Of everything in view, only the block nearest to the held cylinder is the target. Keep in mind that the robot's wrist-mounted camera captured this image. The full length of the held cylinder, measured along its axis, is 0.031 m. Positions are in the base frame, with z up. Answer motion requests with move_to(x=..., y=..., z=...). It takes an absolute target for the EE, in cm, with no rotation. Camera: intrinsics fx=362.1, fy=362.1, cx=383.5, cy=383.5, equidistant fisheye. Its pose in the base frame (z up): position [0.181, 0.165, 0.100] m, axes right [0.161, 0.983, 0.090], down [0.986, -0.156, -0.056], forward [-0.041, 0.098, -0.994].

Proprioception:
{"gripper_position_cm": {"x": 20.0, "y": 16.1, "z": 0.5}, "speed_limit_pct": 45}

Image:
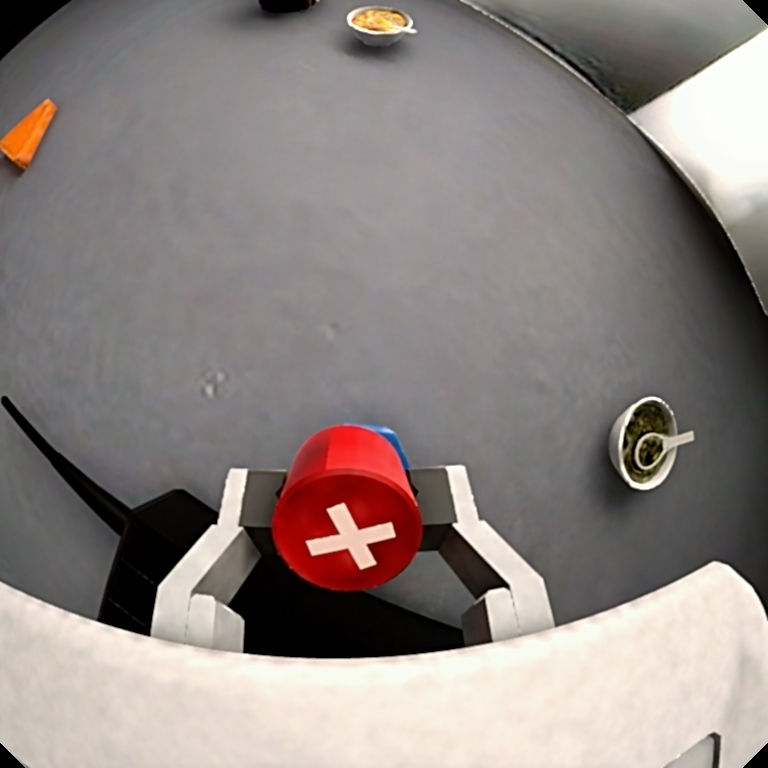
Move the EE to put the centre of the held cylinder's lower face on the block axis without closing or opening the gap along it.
move_to(x=20.3, y=16.6, z=0.5)
